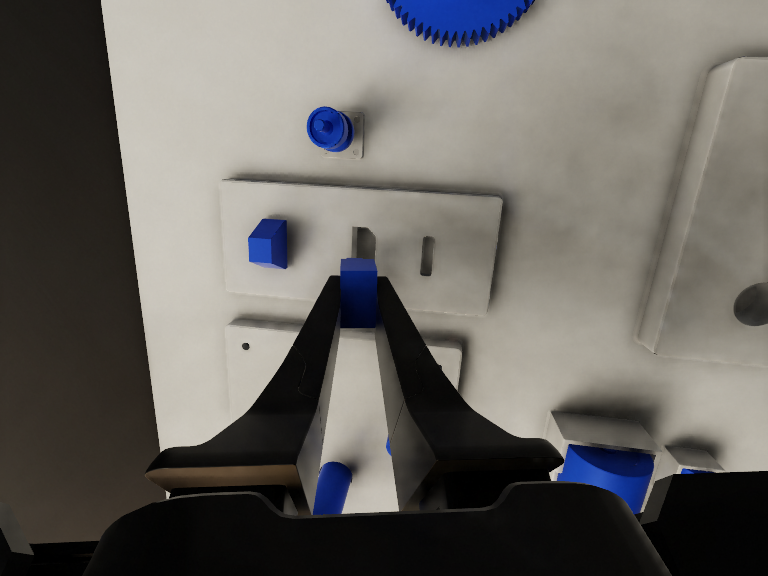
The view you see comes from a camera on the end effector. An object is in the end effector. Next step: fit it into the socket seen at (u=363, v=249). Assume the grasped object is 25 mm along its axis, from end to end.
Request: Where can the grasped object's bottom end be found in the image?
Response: (356, 277)
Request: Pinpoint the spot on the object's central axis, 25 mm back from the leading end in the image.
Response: (358, 299)
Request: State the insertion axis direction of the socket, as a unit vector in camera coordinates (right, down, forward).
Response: [0.13, -0.28, 0.95]
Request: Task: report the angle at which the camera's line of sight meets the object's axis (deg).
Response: 18°
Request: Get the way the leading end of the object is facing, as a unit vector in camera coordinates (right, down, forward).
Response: [-0.09, -0.33, 0.94]
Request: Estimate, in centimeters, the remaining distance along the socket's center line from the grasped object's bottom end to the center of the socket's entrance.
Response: Unclear when looking along the axis: probably 0 to 1.6 cm. A side view would help.
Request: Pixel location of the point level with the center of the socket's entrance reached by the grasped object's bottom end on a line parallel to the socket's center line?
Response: (361, 272)
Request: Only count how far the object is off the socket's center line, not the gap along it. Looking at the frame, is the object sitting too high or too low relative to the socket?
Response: Too low
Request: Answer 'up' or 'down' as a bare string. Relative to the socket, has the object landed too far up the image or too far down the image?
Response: down
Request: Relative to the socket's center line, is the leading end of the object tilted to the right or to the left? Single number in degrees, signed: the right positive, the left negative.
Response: -13
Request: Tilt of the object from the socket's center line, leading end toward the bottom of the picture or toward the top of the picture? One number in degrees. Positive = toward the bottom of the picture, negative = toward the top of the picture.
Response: -3
